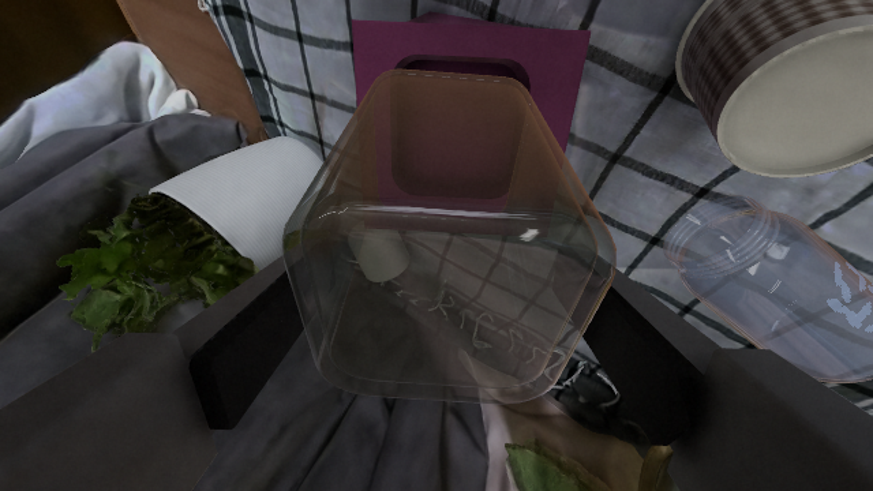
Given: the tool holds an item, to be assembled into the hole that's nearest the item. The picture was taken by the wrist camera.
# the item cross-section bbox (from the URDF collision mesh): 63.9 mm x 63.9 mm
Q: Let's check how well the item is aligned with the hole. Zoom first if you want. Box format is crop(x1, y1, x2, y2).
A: crop(200, 0, 670, 470)
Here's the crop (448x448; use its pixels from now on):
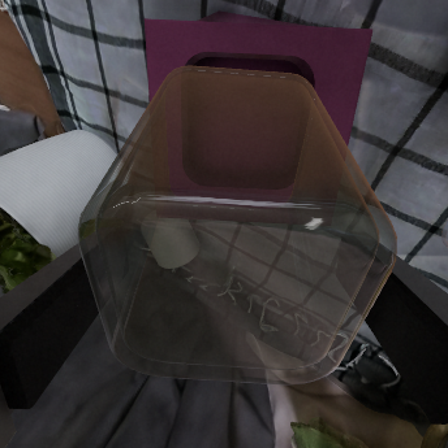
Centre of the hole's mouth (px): (244, 126)
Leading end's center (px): (234, 149)
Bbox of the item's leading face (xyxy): [157, 62, 323, 213]
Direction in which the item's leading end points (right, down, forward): [0.03, -0.61, 0.79]
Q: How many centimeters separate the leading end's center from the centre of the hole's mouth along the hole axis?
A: Hard to tell when looking along the axis: roughly 2.60 to 4.40 cm. A look from the side would settle it.
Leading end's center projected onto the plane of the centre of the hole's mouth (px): (234, 137)
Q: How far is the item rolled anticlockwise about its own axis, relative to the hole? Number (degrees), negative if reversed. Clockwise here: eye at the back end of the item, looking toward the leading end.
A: -1
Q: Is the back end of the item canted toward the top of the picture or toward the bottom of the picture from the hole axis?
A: Down
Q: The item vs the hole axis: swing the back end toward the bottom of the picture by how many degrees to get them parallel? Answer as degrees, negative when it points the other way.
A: -12
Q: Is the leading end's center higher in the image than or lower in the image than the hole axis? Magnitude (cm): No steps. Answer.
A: 0.57 cm lower
